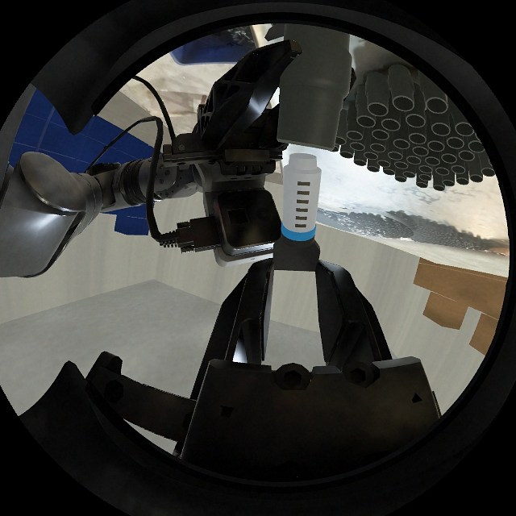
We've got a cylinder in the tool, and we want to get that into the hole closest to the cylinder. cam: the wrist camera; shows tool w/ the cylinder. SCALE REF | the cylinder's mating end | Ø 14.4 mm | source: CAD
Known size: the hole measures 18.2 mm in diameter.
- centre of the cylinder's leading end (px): (303, 155)
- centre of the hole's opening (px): (305, 145)
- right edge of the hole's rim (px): (330, 149)
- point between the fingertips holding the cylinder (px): (294, 262)
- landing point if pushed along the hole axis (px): (304, 144)
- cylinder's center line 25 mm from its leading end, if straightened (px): (293, 215)

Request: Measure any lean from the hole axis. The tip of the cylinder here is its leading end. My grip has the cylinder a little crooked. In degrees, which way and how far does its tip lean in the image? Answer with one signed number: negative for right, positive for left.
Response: 5°

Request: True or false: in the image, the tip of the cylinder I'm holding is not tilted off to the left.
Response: False

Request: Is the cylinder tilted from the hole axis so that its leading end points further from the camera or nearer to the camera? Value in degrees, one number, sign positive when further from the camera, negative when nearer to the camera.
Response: -8

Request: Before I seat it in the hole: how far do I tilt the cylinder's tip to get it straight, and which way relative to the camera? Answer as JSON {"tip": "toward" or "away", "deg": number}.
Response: {"tip": "away", "deg": 8}
